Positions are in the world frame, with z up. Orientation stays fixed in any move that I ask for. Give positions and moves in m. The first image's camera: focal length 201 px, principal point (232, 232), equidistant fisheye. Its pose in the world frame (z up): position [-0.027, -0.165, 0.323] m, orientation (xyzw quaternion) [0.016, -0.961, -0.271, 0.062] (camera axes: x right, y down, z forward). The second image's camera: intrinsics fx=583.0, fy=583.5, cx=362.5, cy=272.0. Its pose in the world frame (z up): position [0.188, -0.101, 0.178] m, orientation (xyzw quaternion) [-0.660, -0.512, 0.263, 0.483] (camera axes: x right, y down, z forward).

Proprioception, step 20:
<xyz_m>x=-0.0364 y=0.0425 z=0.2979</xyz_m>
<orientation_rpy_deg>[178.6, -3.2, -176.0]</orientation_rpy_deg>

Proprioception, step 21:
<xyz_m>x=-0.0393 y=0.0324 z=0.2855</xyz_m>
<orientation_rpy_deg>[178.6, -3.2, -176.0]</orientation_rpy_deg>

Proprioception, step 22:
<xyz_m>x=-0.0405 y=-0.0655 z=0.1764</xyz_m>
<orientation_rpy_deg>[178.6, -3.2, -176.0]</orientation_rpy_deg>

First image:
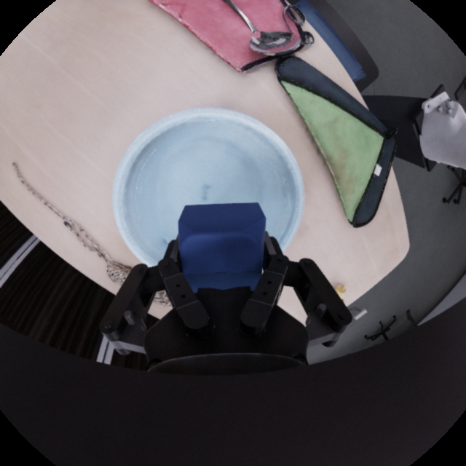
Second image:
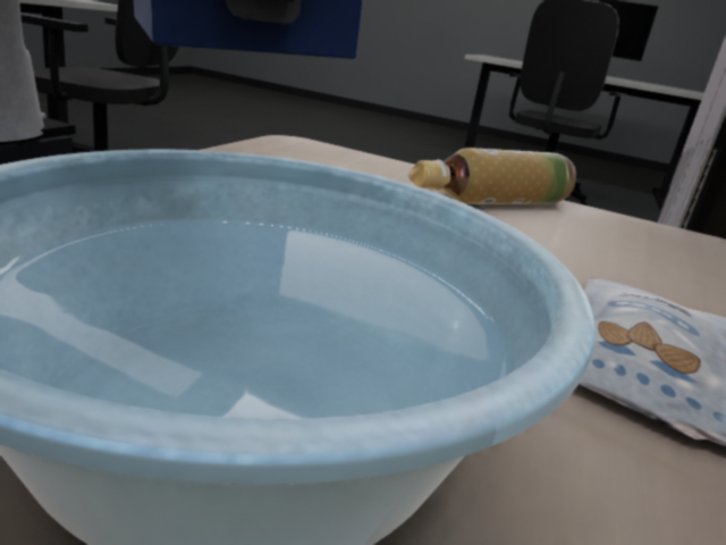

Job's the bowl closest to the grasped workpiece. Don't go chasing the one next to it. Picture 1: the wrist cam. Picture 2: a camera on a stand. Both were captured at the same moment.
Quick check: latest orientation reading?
[178.6, -3.2, -176.0]

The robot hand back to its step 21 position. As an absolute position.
x=-0.0393 y=0.0324 z=0.2855
